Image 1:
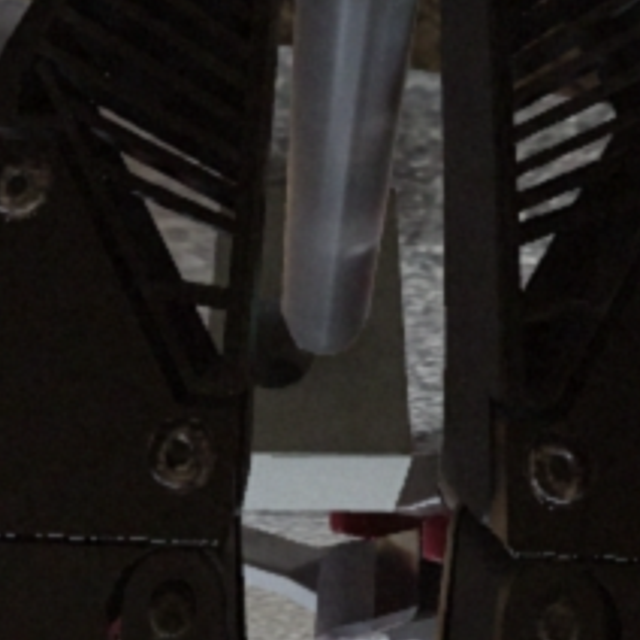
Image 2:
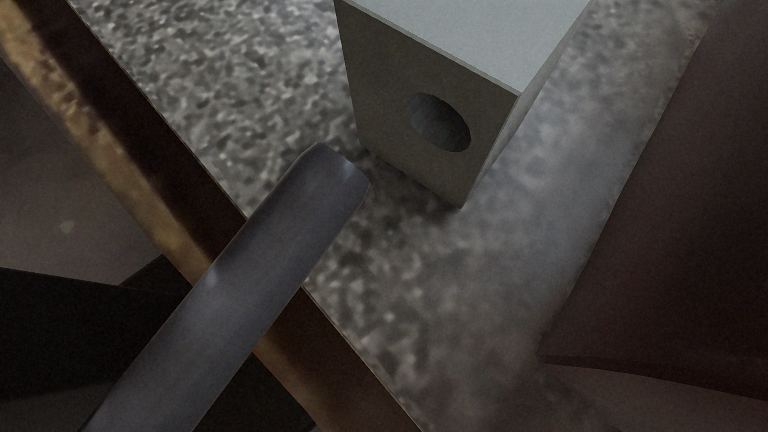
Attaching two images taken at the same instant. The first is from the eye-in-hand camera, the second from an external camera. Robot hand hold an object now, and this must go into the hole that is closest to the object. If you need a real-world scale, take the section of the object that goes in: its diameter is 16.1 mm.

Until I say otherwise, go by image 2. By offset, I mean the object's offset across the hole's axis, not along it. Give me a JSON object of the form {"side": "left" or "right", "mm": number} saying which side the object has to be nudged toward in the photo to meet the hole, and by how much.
{"side": "right", "mm": 10.1}
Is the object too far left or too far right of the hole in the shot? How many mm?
Left, 10.1 mm
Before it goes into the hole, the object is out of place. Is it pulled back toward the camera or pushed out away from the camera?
Pulled back
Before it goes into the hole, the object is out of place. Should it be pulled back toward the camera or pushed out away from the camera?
Pushed out
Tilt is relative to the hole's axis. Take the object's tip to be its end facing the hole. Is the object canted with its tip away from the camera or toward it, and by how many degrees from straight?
Tip toward the camera, 7°
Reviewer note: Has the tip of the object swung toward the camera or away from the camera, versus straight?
The tip has swung 7° toward the camera.
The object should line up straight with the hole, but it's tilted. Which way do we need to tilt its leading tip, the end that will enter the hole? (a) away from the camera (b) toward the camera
a
